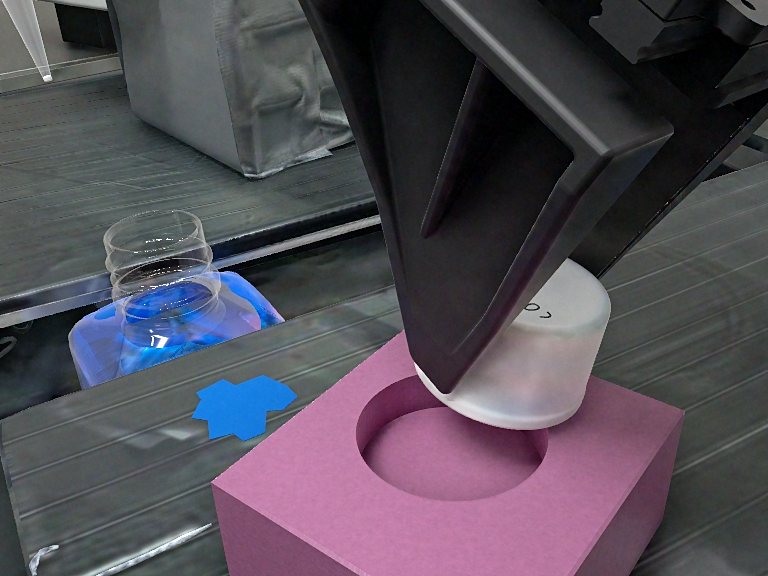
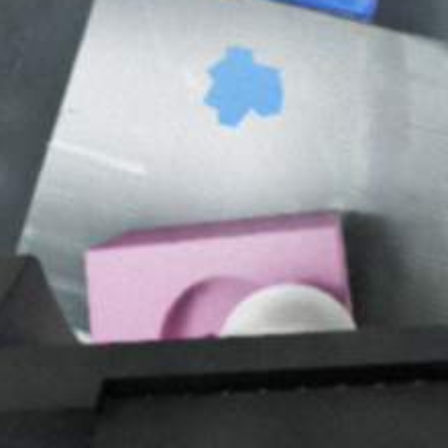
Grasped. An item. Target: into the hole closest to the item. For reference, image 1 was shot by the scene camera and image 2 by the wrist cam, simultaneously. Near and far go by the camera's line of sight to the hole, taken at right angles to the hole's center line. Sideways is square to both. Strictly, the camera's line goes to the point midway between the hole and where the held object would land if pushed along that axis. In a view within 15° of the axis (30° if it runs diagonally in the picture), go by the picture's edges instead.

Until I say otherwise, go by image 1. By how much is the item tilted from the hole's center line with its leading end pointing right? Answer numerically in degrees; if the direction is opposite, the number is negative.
-11
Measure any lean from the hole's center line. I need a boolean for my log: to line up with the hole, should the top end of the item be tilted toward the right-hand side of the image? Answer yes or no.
no
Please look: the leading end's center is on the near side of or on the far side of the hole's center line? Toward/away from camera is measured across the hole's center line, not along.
far side
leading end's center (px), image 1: (497, 371)
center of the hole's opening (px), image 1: (451, 429)
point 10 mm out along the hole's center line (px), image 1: (451, 394)
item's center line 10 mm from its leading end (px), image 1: (508, 337)
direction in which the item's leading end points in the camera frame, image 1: [-0.17, 0.83, 0.53]
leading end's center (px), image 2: (289, 352)
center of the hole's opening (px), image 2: (228, 348)
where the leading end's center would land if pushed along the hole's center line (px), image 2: (291, 345)
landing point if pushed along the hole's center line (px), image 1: (497, 387)
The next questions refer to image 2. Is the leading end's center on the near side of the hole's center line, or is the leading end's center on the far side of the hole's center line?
near side
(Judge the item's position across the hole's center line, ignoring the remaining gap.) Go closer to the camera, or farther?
Farther.
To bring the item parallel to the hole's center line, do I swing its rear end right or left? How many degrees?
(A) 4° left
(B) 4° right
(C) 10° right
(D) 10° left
D
